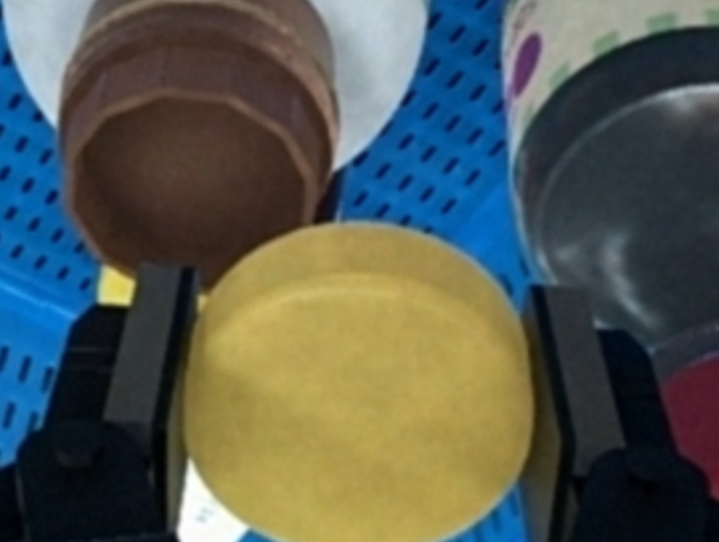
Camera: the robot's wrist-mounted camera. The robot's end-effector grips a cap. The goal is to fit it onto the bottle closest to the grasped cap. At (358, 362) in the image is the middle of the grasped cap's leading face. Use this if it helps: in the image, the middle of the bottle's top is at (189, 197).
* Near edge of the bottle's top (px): (193, 87)
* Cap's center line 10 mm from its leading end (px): (357, 412)
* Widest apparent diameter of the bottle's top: 258 px
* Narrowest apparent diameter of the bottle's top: 205 px
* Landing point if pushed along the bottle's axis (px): (361, 196)
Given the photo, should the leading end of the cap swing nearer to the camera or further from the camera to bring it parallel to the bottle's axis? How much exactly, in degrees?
6.8° nearer
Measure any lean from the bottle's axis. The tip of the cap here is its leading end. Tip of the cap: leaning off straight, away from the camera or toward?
Away
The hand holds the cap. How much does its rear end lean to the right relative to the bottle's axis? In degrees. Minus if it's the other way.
-0.6
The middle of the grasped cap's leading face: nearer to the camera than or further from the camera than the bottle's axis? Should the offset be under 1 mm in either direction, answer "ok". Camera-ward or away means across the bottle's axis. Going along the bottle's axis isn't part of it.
Nearer
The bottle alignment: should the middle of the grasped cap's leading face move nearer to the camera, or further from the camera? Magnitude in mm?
2.6 mm further
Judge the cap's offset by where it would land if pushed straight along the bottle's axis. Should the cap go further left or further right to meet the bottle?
left
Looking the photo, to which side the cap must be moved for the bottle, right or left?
Left
